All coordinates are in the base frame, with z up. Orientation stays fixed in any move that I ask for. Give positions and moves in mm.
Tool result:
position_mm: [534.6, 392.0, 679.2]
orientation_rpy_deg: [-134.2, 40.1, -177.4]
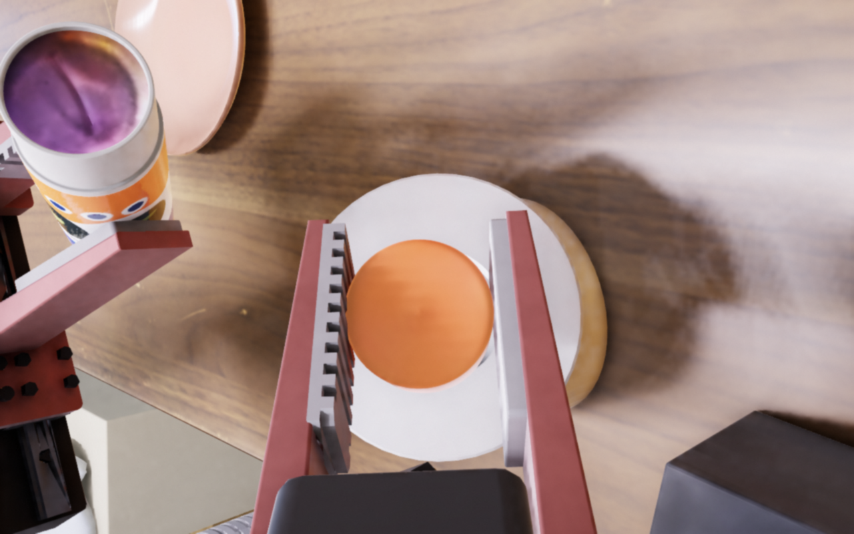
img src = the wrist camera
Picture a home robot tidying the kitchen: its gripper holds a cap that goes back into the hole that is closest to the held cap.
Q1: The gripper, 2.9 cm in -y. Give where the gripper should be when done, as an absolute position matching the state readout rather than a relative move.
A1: [534.6, 363.0, 679.2]
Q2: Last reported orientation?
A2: [-134.2, 40.1, -177.4]
